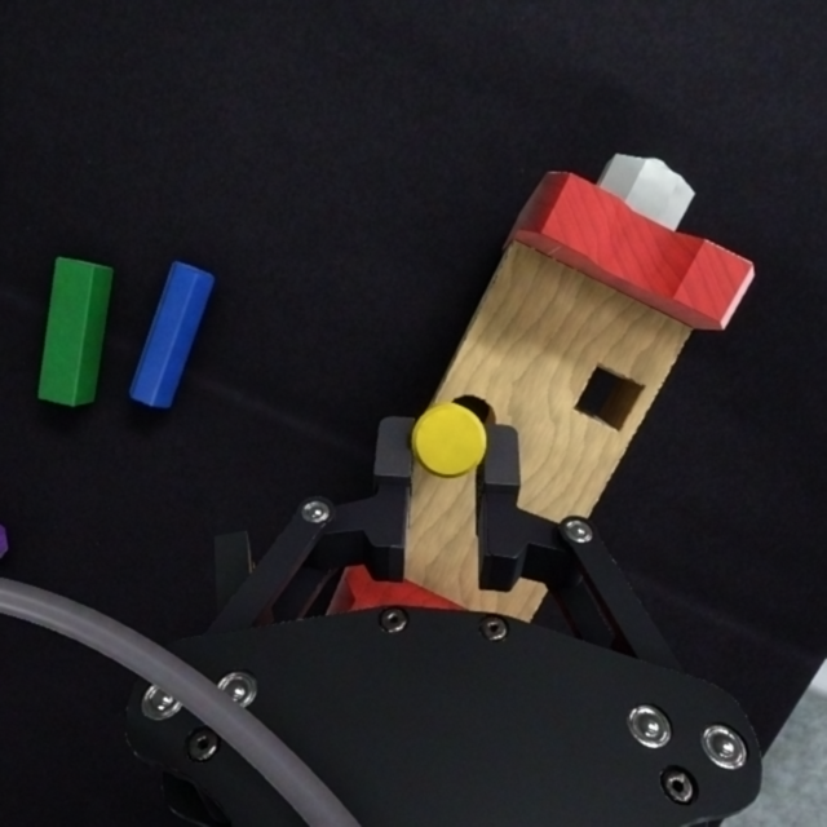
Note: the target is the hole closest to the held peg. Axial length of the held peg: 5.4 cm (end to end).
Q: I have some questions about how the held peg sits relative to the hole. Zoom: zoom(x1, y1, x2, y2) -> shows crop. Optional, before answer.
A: zoom(380, 360, 550, 530)
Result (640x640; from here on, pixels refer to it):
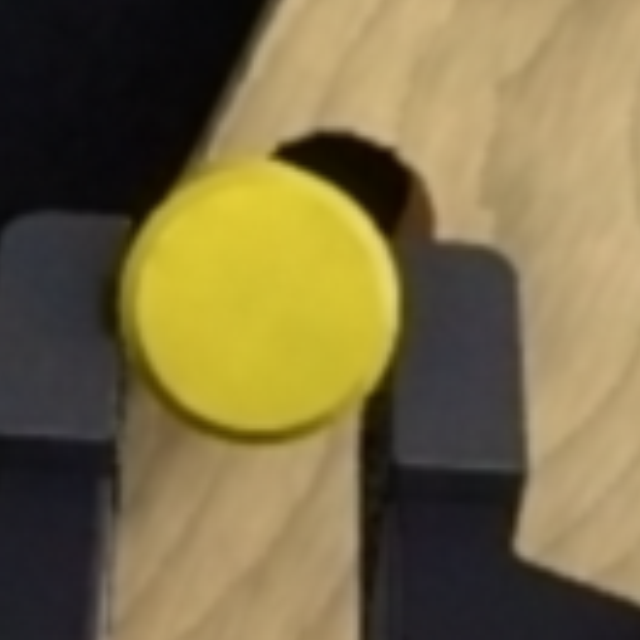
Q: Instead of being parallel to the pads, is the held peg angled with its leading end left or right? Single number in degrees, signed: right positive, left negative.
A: -0.1
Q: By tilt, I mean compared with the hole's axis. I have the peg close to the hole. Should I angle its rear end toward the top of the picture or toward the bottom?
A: Bottom
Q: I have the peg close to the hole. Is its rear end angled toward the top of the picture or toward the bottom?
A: Top
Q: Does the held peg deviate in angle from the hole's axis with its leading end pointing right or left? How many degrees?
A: 1.3° left
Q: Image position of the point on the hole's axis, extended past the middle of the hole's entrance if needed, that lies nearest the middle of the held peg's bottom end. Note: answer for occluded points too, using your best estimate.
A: [334, 249]
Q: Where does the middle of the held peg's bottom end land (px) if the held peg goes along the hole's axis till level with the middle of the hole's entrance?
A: [246, 241]
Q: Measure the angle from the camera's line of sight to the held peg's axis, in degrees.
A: 3.0
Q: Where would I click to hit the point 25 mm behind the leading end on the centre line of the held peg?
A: [250, 276]
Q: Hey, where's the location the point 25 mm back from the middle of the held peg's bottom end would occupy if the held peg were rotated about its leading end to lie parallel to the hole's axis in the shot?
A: [242, 321]
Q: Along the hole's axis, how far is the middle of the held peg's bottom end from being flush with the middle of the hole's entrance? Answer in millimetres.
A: Unclear from nearly end-on: about 0 to 18 mm. A side view would settle it.
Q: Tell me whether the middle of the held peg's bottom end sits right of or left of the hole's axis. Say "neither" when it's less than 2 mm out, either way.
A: left
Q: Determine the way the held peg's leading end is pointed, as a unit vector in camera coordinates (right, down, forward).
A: [0.03, -0.03, 1.00]
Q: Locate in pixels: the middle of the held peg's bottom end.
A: [245, 257]
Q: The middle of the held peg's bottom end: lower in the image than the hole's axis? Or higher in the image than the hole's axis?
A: lower
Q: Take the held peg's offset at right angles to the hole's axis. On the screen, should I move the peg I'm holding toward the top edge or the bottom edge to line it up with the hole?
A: top
